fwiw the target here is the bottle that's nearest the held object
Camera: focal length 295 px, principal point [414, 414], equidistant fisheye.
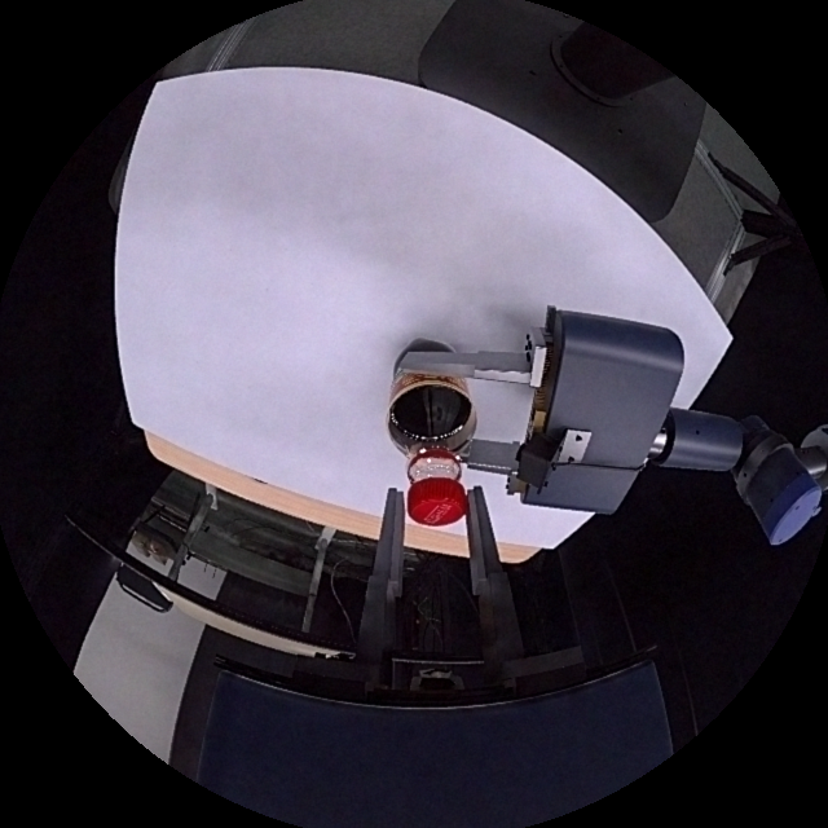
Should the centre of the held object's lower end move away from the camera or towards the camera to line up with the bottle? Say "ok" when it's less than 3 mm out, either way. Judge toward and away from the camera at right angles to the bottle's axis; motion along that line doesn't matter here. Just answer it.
ok
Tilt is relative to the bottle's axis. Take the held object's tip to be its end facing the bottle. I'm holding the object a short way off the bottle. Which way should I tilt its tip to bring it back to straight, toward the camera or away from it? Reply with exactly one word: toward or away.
away
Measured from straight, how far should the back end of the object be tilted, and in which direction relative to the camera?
6°, toward the camera
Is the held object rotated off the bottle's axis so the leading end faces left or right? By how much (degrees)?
1 degree right
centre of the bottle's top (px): [435, 490]
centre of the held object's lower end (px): [436, 493]
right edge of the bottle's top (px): [459, 489]
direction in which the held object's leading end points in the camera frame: [0.02, -0.65, 0.76]
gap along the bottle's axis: 3.5 mm
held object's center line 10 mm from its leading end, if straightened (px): [437, 508]
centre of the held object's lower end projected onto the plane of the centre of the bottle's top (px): [436, 488]
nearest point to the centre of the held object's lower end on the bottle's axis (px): [435, 495]
